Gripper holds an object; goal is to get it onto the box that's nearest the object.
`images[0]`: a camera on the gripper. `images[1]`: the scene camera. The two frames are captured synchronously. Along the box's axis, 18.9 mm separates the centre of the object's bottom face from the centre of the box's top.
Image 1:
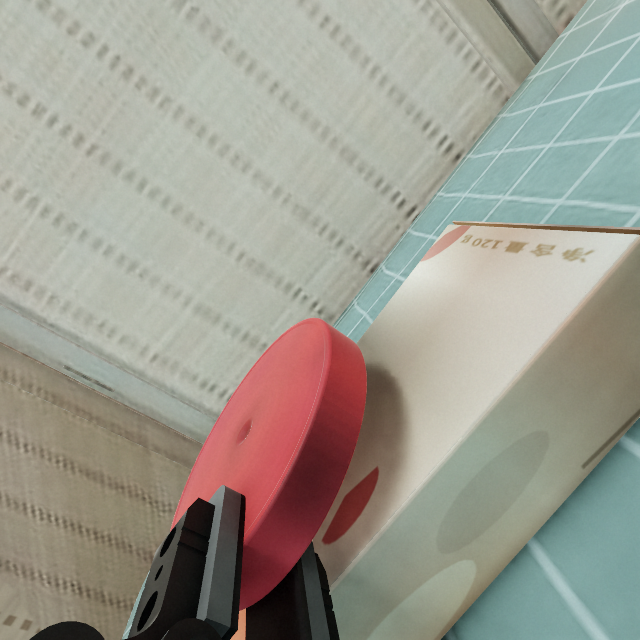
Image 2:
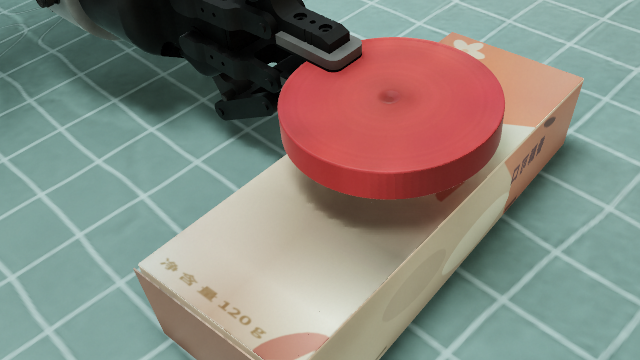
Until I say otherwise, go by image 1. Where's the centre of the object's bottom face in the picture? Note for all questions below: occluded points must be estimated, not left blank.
[278, 449]

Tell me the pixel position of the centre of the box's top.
[325, 457]

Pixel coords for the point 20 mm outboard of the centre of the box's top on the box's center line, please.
[283, 435]

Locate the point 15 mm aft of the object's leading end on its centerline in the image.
[243, 431]

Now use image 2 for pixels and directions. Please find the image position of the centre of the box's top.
[387, 163]

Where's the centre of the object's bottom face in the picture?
[389, 123]

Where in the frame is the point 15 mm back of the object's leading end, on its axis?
[389, 96]

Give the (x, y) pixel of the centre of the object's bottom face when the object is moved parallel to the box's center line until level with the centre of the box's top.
[390, 156]

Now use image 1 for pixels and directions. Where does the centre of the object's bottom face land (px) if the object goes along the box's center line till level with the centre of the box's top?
[318, 471]

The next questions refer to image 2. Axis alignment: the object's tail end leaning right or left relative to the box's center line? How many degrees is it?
Right, 1 deg

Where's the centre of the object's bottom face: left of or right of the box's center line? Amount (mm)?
Right, 2 mm

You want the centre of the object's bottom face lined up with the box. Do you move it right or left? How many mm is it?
Left, 2 mm

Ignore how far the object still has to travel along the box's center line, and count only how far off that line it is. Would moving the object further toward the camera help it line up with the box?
Yes

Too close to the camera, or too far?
Too far.

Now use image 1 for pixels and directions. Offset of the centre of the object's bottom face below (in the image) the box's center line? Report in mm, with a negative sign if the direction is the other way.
+5

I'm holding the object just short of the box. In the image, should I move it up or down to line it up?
up
